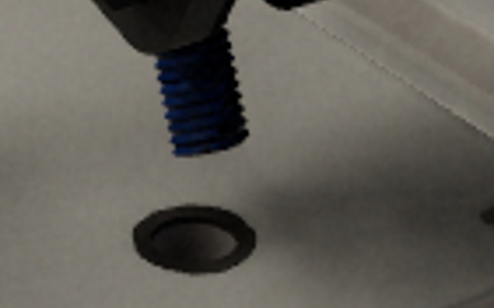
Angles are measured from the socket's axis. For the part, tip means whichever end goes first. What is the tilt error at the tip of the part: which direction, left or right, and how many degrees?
Right, 12°
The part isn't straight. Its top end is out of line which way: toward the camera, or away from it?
away
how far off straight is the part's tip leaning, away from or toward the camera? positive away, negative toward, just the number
-19°
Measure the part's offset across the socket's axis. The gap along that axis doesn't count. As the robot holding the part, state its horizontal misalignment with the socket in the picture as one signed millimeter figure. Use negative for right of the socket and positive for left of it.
-1.6 mm
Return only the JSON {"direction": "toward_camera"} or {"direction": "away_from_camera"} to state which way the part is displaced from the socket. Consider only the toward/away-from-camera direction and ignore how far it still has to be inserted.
{"direction": "away_from_camera"}
